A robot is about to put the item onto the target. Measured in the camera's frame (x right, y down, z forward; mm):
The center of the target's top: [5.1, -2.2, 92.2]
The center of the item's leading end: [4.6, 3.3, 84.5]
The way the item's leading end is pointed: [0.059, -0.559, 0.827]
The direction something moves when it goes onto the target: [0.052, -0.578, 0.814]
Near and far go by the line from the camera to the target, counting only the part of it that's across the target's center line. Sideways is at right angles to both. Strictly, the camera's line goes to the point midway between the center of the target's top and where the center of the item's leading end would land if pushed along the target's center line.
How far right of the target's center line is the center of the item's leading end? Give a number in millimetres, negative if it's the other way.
0.0
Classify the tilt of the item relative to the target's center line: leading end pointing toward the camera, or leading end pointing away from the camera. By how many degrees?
Away, 1 degree
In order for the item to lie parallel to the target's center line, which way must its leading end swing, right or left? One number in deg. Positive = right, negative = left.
0
